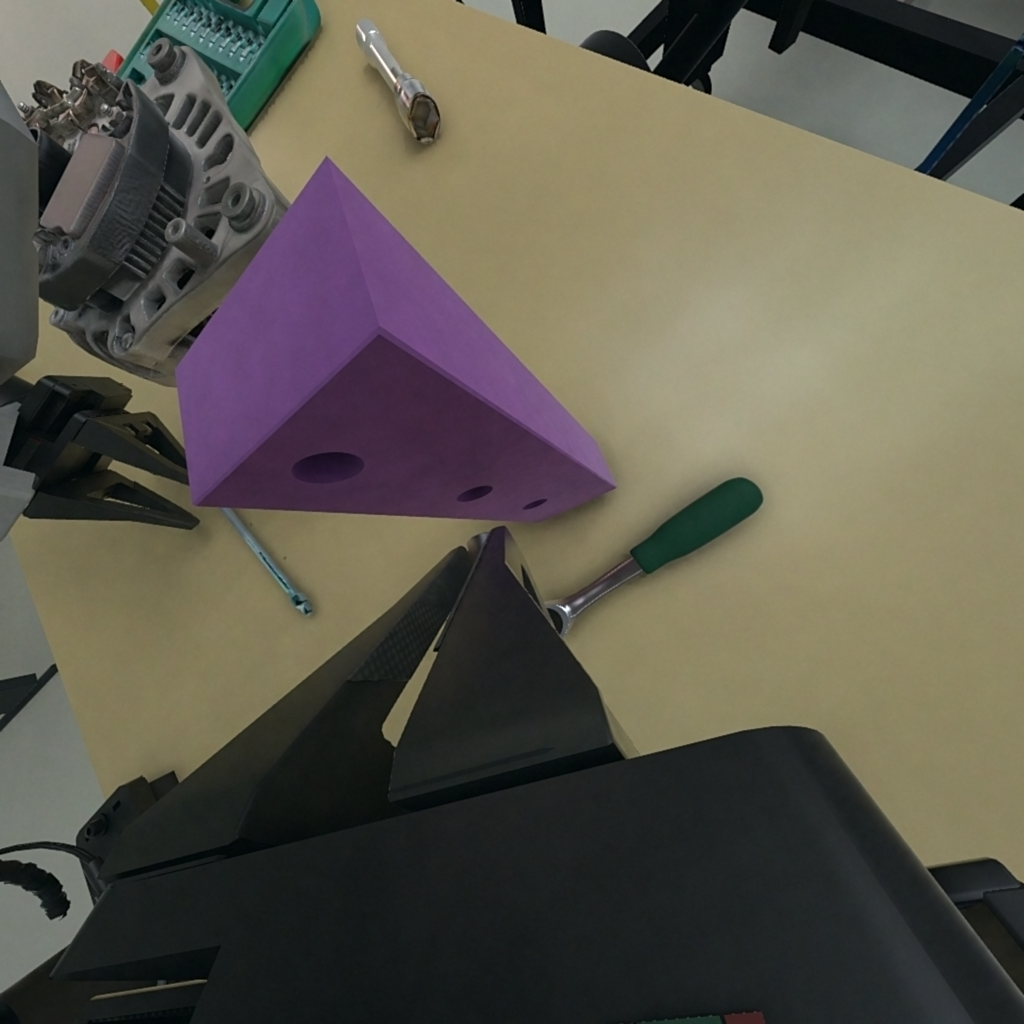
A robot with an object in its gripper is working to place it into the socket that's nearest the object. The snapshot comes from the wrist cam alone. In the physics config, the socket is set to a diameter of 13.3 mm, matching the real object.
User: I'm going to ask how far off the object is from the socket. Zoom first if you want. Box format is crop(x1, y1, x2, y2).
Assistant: crop(410, 470, 510, 570)
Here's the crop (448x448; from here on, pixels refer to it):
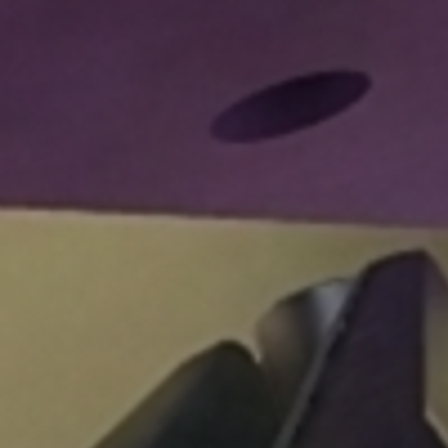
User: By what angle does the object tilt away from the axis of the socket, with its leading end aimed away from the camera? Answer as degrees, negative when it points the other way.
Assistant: 10
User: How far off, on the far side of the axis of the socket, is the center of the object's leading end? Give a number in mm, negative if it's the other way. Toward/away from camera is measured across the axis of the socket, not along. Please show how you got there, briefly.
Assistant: Leading end at (327, 306), socket at (291, 107)
Gap along the axis ≈ 15.9 mm
Pushed straight in, it lands at (262, 115)
Its miss has a component of 1.3 px towards the camera
Scale that way ≈ 3.97 px/mm
Offset = 1.3 / 3.97 = 0.3 mm
Answer: -0.3
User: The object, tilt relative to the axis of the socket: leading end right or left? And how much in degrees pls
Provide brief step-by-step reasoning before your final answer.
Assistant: Leading end at (327, 306)
10 mm back along its center line: (363, 431)
If it were straight, that would be at (370, 433)
The difference has a component of 5.8 px left
At about 13.73 px/mm, that's 5.8 / 13.73 = 0.4 mm
Its back end leans asin(0.4 / 10) = 2° that way, so its leading end points right
Answer: 2° right
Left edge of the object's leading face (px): (251, 329)
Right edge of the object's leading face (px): (402, 283)
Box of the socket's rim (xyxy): [208, 69, 371, 142]
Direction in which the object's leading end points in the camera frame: [-0.29, -0.87, 0.38]
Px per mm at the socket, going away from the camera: 4.0
